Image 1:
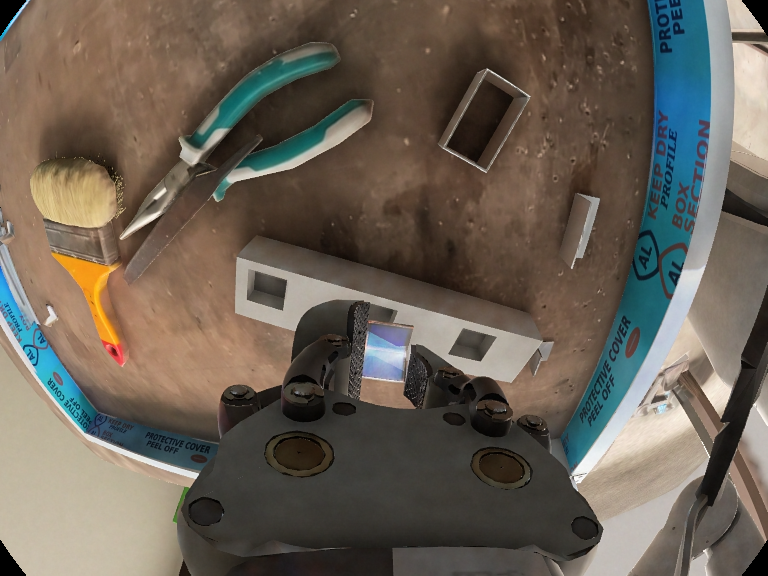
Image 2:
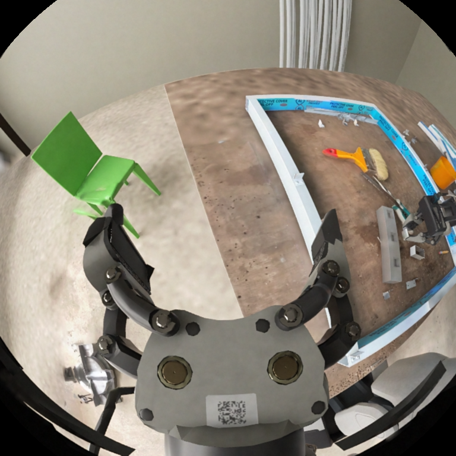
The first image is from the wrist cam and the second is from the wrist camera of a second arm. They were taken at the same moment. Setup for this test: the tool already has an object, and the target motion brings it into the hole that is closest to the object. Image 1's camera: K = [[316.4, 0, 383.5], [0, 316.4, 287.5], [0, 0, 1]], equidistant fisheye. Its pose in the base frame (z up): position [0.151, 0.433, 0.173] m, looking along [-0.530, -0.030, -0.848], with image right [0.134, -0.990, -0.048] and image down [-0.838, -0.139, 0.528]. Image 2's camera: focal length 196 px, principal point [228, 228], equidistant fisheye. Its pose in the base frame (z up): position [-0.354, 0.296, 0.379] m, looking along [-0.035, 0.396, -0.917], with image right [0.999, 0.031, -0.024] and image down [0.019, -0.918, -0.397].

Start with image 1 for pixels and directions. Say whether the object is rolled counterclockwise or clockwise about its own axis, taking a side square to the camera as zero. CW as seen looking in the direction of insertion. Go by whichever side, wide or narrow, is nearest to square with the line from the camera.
Clockwise
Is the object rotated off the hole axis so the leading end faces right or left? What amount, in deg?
0°
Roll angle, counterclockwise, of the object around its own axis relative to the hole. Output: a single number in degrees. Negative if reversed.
8
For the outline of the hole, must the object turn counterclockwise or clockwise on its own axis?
Clockwise
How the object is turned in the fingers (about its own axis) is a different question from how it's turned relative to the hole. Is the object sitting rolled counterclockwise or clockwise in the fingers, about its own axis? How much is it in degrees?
Clockwise, 2°
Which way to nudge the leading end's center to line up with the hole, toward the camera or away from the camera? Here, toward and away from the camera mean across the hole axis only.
Away
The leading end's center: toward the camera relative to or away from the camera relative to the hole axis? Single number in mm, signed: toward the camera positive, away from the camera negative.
12.6
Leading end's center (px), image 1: [387, 337]
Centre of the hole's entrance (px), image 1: [372, 320]
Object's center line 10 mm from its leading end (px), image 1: [386, 352]
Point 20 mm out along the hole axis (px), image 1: [369, 343]
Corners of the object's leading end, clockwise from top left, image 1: [368, 319], [413, 325], [405, 353], [364, 347]
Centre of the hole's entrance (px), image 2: [393, 236]
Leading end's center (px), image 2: [405, 235]
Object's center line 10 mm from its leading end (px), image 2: [407, 234]
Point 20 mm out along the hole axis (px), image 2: [398, 233]
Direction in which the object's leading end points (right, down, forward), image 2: [0.09, 0.40, 0.91]
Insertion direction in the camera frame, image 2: [0.02, 0.40, 0.92]
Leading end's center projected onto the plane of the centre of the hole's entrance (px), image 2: [397, 240]
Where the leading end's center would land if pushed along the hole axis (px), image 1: [389, 303]
